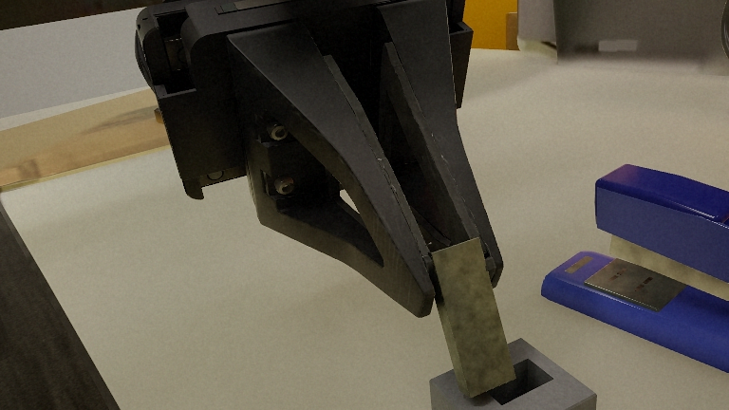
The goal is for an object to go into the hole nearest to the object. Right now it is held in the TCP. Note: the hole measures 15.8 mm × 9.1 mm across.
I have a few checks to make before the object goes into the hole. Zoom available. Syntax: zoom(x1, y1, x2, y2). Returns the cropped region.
zoom(320, 150, 580, 410)
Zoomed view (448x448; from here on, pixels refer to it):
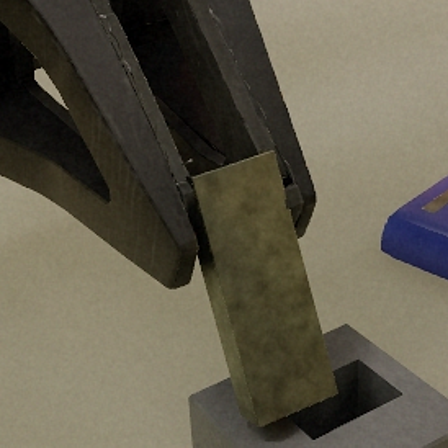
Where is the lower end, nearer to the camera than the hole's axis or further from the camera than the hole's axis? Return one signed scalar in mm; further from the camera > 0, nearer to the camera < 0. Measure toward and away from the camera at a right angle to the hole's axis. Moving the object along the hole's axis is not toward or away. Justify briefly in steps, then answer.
Lower end at (289, 404), hole at (336, 397)
Gap along the axis ≈ 3.2 mm
Pushed straight in, it lands at (290, 422)
Its miss has a component of 27.8 px nearer to the camera
Scale that way ≈ 5.1 px/mm
Offset = 27.8 / 5.1 = 5.5 mm
=> -5.5
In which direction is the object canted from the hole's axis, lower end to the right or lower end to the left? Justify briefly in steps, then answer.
Lower end at (289, 404)
30 mm back along its center line: (232, 191)
If it were straight, that would be at (283, 211)
The difference has a component of 54.3 px to the left
At about 7.99 px/mm, that's 54.3 / 7.99 = 6.8 mm
Its upper end leans asin(6.8 / 30) = 13° that way, so its lower end points to the right
=> right
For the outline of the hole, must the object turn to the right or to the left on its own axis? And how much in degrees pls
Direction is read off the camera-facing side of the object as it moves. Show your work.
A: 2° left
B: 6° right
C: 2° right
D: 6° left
Across its lower end, its midline runs from (249, 421) to (328, 388)
Matched to the hole, that would run from (252, 422) to (325, 386)
So it's rolled about 6° to the left
=> B
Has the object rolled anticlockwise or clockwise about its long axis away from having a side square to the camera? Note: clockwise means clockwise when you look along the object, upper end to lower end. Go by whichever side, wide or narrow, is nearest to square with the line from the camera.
anticlockwise
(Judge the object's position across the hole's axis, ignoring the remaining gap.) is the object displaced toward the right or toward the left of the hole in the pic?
toward the left
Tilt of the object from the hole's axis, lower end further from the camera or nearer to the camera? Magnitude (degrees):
17° nearer
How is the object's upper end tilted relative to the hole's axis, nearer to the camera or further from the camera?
further
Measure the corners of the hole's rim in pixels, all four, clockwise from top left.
(270, 401), (358, 358), (404, 394), (313, 440)
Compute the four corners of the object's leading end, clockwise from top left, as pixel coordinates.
(240, 414), (317, 382), (339, 393), (259, 427)
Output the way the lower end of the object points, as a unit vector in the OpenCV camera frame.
[0.27, 0.96, 0.07]
